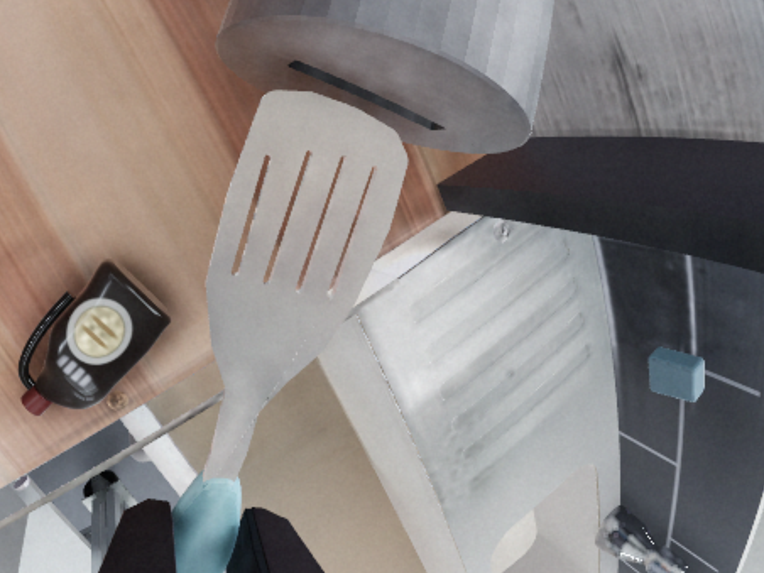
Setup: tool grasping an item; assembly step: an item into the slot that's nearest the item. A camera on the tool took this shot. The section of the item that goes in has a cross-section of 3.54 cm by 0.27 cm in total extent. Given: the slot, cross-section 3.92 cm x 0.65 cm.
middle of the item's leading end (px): x=345, y=104
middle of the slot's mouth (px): x=370, y=96
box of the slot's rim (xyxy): [285, 59, 447, 130]
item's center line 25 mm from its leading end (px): x=310, y=216
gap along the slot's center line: 5 mm
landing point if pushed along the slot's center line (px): x=351, y=83
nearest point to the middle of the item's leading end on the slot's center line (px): x=364, y=116
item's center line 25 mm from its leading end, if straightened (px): x=312, y=217

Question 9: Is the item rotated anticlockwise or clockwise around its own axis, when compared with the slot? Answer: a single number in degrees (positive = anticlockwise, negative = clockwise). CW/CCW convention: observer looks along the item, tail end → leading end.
6

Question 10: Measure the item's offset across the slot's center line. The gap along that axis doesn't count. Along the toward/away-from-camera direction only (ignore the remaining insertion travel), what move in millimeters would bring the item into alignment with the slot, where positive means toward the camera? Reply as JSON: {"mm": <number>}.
{"mm": -6}

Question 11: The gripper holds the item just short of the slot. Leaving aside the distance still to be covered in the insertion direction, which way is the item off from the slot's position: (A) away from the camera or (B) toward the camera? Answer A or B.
B

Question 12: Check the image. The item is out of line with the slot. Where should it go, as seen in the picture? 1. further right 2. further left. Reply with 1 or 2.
1

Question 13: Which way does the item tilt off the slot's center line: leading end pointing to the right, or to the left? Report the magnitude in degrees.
1° right

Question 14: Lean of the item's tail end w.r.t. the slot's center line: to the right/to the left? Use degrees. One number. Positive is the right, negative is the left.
-1

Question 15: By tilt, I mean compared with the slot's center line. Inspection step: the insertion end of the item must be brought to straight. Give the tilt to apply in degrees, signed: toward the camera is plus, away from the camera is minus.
-3°

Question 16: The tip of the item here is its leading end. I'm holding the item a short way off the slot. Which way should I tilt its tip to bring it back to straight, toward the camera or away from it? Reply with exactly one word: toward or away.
away

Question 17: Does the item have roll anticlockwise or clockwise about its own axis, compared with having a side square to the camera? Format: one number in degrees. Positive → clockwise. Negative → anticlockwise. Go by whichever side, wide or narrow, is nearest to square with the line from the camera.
16
